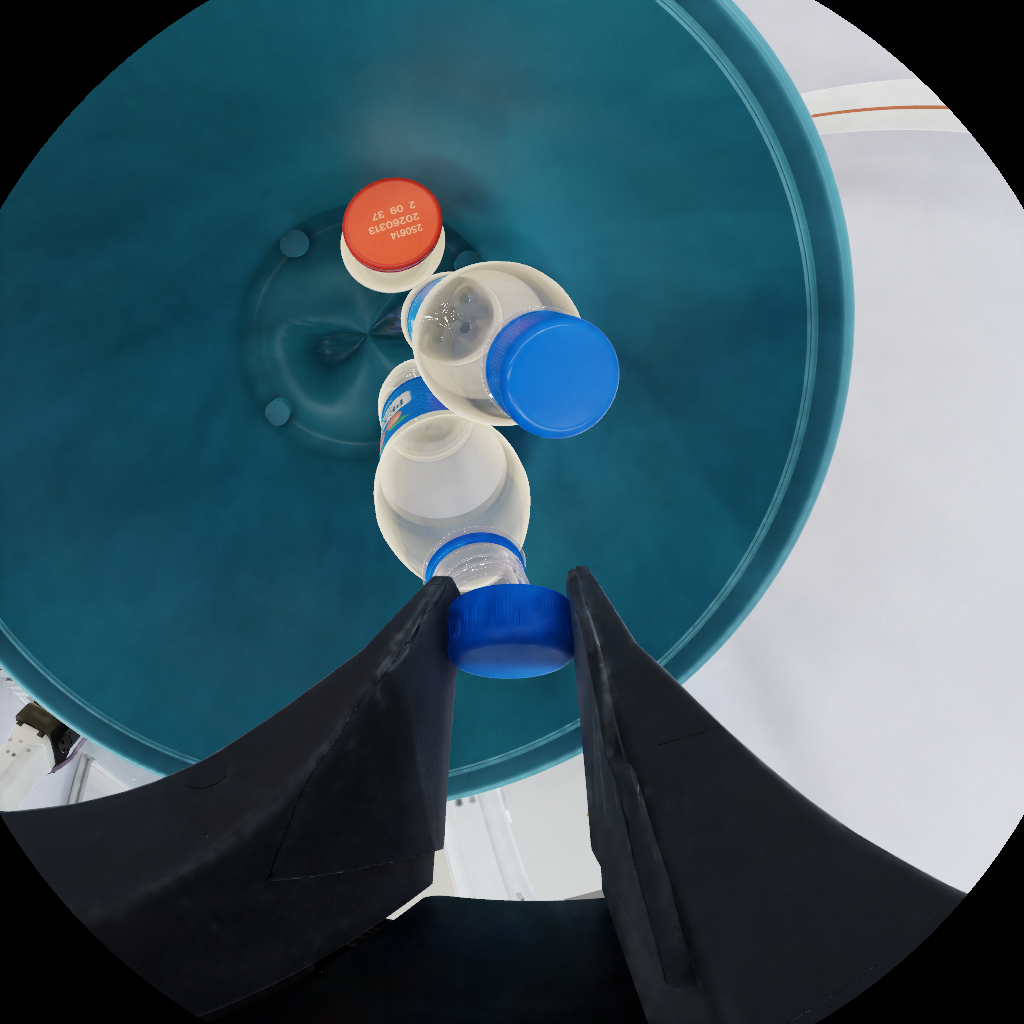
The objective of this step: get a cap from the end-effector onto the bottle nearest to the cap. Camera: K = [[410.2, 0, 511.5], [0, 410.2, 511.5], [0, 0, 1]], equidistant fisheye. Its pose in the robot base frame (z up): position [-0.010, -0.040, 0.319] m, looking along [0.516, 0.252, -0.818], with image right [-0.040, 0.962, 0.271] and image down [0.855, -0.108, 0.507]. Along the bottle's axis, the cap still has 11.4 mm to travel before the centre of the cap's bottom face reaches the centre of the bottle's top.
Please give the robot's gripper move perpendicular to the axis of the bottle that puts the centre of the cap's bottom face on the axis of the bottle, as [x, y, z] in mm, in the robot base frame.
[7.8, -3.4, 0.0]
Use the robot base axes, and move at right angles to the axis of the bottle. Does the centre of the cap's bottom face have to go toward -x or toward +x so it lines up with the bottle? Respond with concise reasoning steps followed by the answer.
Move to the right ≈ -5.3 mm, along [-0.26, 0.97, 0.00]
Move further from the camera ≈ 6.7 mm, along [0.97, 0.26, 0.00]
x: -5.3 × -0.26 + 6.7 × 0.97 = 7.9 mm
So: +x
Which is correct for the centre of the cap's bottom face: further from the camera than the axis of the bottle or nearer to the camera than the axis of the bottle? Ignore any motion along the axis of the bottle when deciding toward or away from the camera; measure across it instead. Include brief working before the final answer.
Leading end at (510, 613), bottle at (486, 607)
Gap along the axis ≈ 11.4 mm
Pushed straight on, it lands at (499, 584)
Its miss has a component of 17.3 px nearer to the camera
Scale that way ≈ 2.6 px/mm
Offset = 17.3 / 2.6 = 6.7 mm
So: Nearer
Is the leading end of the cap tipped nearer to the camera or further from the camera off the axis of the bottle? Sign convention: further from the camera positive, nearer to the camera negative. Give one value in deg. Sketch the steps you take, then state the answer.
If it were straight, the cap would be seen about 48° from end-on
It's seen about 64° from end-on
Its back end leans 64 - 48 = 16° further from the camera, so its leading end points nearer to the camera
So: -16
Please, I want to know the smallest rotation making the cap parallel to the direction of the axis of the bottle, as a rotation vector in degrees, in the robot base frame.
[-13, -19, 0]
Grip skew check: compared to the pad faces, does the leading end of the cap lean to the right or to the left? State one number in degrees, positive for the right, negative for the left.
-2
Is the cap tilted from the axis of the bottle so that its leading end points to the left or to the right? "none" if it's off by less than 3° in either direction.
Right
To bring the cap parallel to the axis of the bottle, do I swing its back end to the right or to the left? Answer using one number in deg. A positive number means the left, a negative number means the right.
-17
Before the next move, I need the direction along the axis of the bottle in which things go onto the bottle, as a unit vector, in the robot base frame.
[0.00, 0.00, -1.00]
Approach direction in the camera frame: [-0.27, -0.51, 0.82]
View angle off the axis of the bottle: 46°
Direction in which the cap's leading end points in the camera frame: [-0.02, -0.77, 0.64]
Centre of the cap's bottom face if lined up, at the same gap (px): (496, 636)
